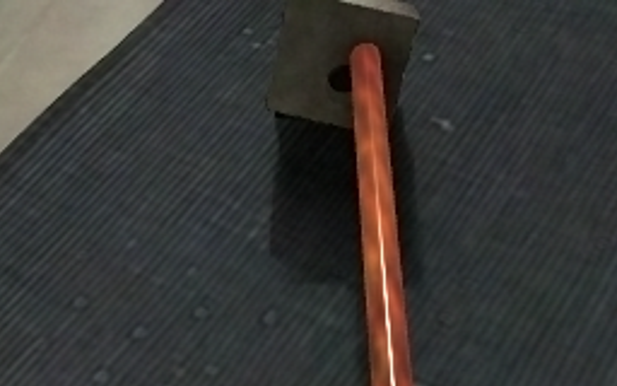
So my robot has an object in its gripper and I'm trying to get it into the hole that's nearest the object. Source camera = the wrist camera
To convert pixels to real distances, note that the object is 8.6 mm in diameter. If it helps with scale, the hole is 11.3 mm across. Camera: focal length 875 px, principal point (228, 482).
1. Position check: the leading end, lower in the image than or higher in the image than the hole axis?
Higher
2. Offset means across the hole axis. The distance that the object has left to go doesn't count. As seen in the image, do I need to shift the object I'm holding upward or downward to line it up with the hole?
downward
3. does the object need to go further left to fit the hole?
yes
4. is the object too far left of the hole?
no
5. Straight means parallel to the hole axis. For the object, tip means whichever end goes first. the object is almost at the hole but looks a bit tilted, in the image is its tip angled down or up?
its tip is angled up.
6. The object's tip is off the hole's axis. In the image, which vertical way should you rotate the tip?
Down
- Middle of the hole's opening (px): (343, 85)
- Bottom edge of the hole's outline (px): (341, 105)
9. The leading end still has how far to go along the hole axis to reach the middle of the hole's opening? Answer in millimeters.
Unclear when looking along the axis: roughly 0 to 7 mm. A look from the side would help.
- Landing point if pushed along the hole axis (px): (364, 54)
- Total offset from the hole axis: 10.4 mm
